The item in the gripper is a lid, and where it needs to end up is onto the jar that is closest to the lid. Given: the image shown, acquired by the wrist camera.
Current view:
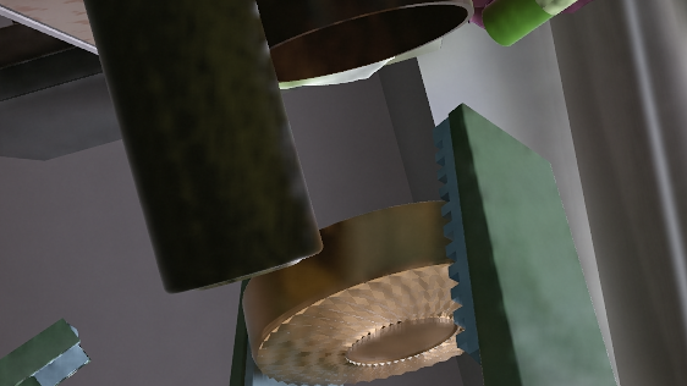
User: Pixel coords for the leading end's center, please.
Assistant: (384, 275)
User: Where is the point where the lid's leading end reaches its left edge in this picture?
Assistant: (247, 315)
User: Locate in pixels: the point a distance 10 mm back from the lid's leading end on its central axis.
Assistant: (397, 322)
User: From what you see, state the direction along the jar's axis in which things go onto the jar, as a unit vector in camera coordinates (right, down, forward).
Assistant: [-0.26, -0.96, -0.02]
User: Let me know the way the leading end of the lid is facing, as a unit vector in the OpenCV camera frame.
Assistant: [-0.25, -0.86, 0.45]
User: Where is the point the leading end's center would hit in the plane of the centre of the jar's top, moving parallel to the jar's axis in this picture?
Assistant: (323, 55)
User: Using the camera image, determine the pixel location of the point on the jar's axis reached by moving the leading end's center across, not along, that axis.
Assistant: (416, 266)
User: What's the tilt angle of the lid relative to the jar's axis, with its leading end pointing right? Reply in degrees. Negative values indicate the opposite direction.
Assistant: -1
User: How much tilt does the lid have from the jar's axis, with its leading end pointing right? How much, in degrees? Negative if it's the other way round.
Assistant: -1
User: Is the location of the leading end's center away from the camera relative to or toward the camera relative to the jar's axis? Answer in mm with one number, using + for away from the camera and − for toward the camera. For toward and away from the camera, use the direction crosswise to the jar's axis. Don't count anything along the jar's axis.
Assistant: 0.3
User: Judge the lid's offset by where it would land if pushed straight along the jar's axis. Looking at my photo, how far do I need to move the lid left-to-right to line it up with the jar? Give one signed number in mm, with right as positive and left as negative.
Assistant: +6.5 mm
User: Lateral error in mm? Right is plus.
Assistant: -6.5 mm
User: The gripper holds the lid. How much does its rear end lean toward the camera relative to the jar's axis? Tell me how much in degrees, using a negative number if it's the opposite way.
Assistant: 28
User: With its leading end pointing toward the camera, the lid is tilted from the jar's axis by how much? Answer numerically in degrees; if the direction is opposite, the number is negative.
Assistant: -28
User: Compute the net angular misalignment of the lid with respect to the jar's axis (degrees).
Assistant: 28
